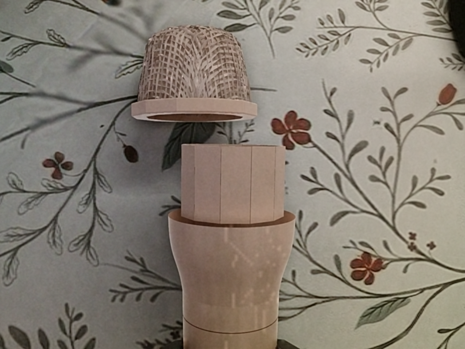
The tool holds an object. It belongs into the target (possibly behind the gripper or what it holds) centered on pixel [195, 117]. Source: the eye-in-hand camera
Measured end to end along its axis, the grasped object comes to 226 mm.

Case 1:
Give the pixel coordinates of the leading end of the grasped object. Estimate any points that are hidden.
(233, 145)
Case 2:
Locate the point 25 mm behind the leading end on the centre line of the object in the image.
(231, 214)
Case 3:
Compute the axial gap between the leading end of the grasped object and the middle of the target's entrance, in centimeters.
1.17
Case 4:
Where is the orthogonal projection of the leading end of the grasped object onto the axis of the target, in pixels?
(195, 146)
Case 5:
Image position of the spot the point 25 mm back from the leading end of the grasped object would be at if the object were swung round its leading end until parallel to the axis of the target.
(233, 215)
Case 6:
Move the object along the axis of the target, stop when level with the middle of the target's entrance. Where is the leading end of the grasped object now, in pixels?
(232, 111)
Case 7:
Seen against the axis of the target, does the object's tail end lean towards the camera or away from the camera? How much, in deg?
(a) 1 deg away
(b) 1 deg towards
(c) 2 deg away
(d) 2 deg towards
c
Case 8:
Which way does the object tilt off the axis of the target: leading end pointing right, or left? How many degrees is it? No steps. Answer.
1 deg right
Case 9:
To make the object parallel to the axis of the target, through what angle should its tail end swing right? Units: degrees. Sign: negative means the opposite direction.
1
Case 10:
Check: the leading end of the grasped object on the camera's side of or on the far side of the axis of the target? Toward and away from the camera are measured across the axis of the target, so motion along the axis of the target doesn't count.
Camera's side
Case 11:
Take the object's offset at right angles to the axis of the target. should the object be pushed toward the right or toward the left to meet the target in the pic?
toward the left
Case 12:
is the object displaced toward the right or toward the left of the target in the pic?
toward the right
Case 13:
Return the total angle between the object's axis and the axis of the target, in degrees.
2
